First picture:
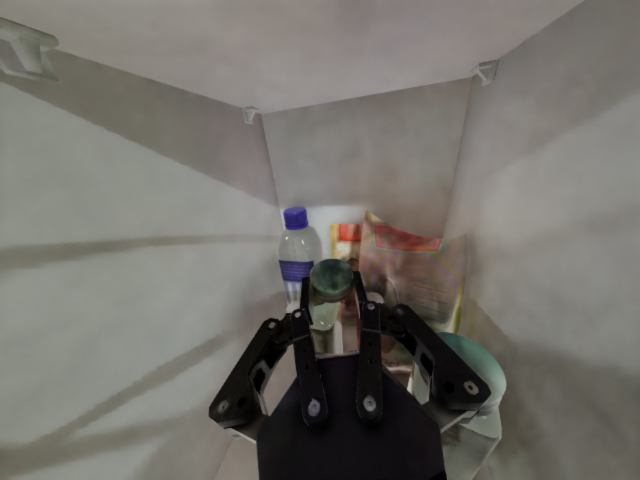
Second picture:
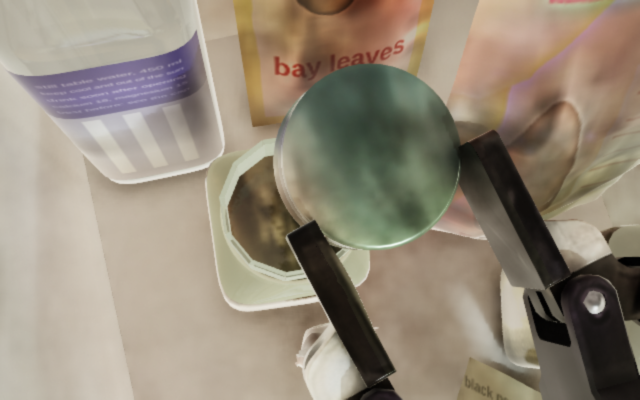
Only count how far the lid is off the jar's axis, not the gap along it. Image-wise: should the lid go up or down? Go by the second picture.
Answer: Down

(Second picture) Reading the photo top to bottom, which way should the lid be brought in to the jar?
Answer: Toward the bottom

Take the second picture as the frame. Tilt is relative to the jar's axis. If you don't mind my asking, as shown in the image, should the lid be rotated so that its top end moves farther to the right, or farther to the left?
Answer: Its top end should move 5.7° farther to the left.

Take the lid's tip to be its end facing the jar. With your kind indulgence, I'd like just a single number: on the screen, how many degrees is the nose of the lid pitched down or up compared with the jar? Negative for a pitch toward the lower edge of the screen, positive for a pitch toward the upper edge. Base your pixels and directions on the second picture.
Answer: +10.7°

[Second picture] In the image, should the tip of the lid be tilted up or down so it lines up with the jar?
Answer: down

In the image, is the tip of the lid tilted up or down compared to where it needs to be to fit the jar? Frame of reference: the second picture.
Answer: up

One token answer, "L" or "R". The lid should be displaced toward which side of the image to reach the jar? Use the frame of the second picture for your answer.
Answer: L

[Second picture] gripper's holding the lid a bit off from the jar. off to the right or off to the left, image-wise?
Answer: to the right

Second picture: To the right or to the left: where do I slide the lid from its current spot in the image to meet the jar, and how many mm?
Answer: To the left, 17 mm
